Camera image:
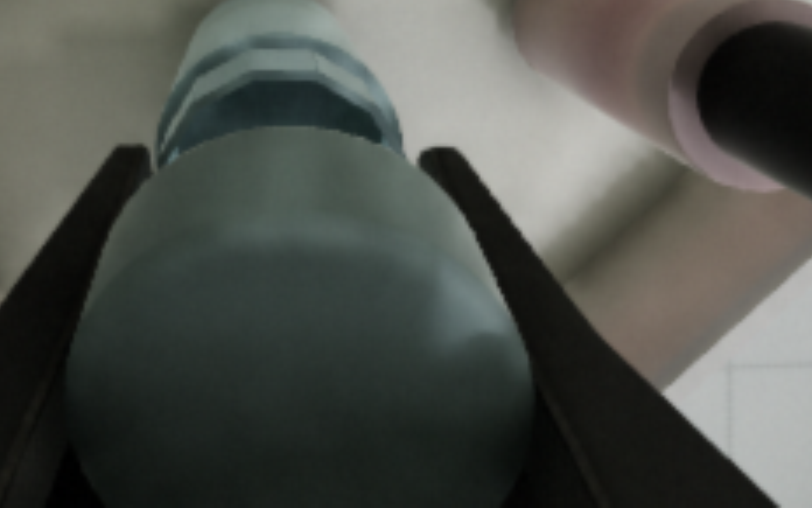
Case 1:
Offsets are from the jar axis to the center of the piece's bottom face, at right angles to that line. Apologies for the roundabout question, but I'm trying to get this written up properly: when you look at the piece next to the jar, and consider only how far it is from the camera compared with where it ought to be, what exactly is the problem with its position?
It's too far from the camera
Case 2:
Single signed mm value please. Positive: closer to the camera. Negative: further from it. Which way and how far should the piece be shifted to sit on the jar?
2.2
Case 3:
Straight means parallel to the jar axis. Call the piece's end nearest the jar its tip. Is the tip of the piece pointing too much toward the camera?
Yes
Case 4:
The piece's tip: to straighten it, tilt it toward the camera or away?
Away, by 9.7°.
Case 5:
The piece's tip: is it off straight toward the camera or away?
Toward, by 9.7°.
